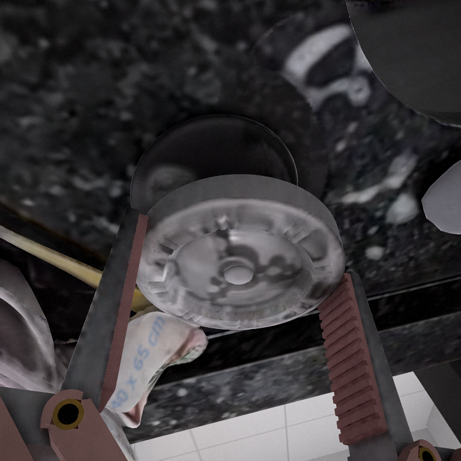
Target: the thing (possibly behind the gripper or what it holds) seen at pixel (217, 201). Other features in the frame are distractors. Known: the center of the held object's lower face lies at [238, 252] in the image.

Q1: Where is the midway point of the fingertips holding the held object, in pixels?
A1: [242, 236]
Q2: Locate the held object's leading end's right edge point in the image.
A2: [339, 236]
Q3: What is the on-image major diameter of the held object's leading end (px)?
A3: 201 px
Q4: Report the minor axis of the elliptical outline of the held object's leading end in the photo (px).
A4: 134 px
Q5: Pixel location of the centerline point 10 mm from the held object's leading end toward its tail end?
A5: [238, 272]
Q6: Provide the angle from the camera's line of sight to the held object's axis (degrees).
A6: 49°
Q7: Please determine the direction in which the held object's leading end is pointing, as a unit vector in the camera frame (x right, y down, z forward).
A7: [-0.01, -0.72, 0.69]
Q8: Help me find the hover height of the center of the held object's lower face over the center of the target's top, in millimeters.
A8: 19.7 mm
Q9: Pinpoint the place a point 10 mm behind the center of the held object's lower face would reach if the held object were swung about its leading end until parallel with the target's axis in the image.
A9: [243, 269]
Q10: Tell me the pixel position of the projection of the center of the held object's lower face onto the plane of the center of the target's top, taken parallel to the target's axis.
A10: [228, 223]
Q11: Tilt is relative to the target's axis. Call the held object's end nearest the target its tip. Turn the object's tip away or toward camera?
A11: away
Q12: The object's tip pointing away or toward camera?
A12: toward
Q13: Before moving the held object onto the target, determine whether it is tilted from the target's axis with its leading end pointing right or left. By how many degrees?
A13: Right, 13°
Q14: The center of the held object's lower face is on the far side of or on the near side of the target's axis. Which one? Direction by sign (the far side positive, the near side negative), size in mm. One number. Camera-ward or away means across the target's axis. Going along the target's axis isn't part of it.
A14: +12.6
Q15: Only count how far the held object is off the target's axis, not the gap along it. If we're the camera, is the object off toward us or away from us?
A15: away from us
